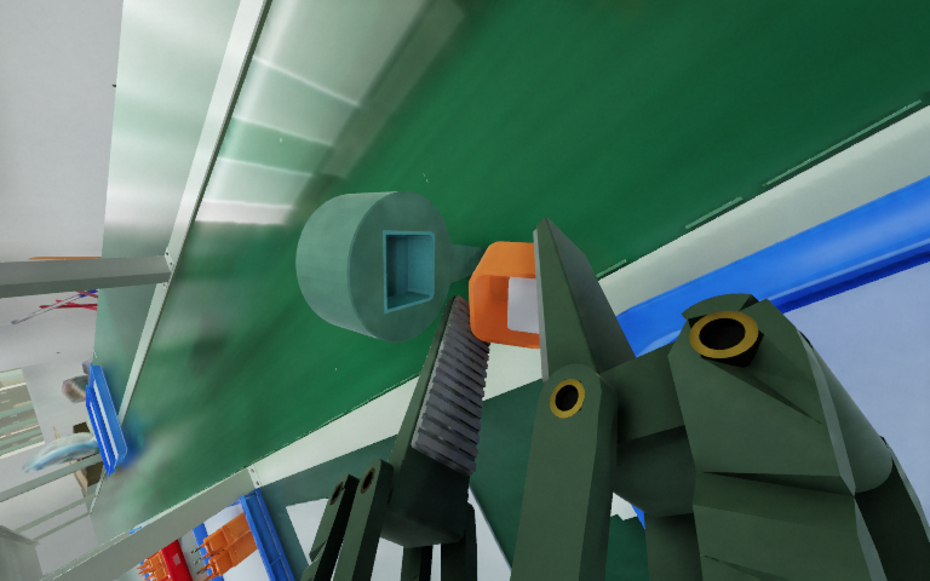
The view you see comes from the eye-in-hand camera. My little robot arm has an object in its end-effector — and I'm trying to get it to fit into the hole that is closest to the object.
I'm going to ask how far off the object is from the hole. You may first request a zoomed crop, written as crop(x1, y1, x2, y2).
crop(370, 160, 600, 390)
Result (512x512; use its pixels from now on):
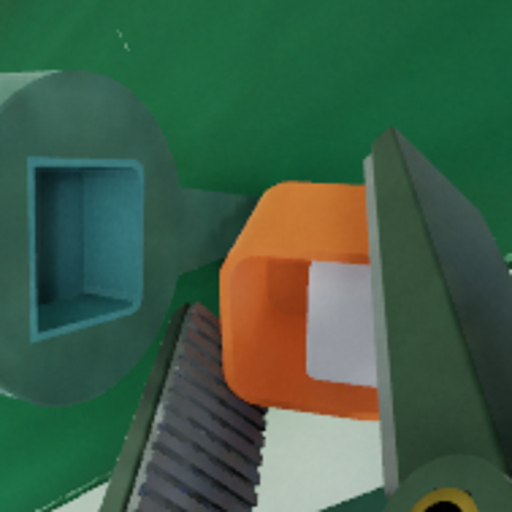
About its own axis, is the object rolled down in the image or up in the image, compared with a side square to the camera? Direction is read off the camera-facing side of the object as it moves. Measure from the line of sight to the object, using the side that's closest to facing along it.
Down
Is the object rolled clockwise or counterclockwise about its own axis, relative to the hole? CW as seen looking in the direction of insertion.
Counterclockwise
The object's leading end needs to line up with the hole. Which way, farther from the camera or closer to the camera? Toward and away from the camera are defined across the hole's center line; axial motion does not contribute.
Closer
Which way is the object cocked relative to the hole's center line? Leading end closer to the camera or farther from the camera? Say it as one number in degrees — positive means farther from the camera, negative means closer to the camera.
-15
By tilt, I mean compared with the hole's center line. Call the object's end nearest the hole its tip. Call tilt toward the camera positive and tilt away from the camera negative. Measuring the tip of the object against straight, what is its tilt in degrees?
+15°
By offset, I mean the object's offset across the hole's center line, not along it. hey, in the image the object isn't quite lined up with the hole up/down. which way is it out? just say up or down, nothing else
down
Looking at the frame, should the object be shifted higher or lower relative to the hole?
Higher
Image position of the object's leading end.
(243, 284)
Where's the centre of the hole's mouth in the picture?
(92, 244)
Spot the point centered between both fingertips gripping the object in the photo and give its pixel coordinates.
(311, 273)
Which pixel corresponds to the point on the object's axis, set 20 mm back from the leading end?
(346, 293)
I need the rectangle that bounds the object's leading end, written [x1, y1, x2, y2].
[217, 188, 261, 389]
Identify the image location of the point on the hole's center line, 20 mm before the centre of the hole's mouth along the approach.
(166, 254)
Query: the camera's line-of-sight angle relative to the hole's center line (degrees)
49°
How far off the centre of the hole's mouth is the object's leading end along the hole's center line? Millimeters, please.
36.7 mm
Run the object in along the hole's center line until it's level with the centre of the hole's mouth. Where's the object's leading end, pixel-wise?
(99, 262)
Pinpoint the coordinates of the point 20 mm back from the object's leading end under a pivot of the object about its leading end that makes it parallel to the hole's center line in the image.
(340, 298)
